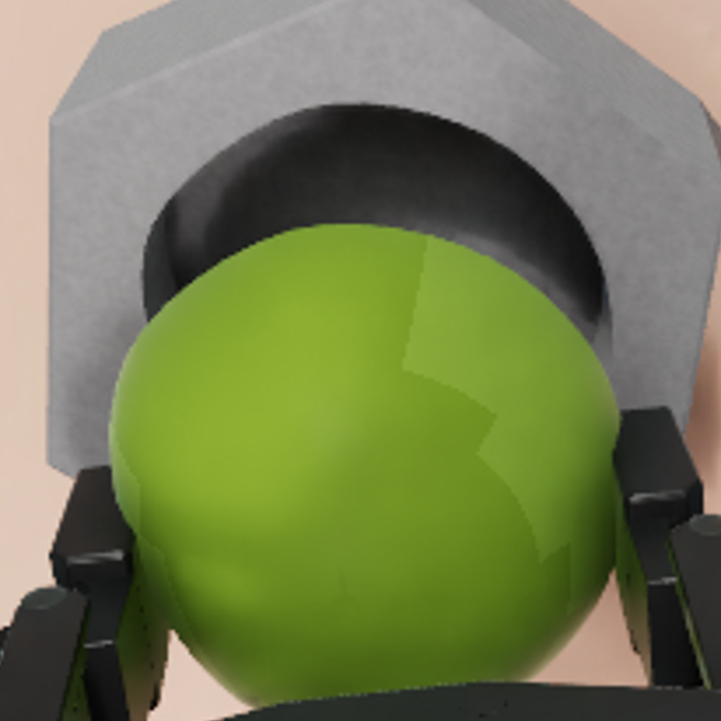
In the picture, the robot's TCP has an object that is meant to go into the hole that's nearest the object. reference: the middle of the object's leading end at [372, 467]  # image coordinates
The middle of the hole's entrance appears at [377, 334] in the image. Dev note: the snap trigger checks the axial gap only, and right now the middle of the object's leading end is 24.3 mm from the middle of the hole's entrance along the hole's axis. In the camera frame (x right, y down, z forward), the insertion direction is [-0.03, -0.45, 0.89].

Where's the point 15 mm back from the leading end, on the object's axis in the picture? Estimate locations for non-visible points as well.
[364, 542]
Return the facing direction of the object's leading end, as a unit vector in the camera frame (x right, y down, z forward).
[-0.03, -0.43, 0.90]
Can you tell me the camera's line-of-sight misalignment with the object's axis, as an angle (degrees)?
29°
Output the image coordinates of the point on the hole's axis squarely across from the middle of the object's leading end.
[367, 436]
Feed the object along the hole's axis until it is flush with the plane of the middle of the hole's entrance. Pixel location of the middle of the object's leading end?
[382, 363]
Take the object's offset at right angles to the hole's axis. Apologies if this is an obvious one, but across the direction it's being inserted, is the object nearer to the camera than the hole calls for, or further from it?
further
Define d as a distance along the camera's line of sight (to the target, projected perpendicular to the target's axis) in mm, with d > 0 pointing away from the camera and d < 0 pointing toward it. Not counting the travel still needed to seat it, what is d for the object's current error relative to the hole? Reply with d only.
3.7
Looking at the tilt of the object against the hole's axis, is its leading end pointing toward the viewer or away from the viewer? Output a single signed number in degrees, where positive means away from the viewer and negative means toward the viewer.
1
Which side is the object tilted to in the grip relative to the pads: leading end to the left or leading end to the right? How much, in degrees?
Right, 4°
